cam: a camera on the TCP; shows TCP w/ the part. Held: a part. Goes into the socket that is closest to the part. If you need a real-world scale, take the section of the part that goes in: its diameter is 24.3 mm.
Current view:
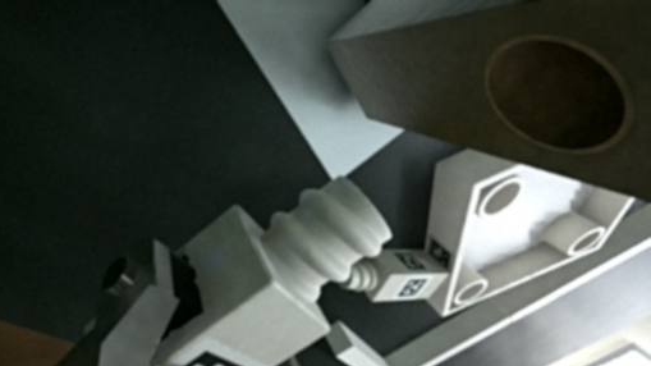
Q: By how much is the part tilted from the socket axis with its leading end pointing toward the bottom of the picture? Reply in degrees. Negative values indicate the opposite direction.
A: 0
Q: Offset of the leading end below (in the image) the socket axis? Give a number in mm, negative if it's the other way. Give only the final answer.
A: -4.3
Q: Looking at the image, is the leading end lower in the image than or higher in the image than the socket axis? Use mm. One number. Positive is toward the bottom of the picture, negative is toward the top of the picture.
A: -4.3
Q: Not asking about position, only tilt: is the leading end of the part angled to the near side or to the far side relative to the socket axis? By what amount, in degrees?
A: far side, 1°
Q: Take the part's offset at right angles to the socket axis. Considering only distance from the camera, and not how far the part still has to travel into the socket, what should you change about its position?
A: Move it closer to the camera
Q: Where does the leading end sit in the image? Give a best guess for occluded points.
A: [364, 205]
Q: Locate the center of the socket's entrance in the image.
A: [545, 98]
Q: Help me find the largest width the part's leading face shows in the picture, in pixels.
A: 81 px
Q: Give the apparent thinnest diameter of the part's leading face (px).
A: 13 px
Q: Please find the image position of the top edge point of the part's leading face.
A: [339, 175]
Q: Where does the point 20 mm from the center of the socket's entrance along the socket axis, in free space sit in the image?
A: [456, 161]
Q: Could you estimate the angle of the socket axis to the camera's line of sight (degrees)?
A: 57°
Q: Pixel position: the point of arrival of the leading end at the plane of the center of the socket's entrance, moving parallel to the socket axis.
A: [522, 89]
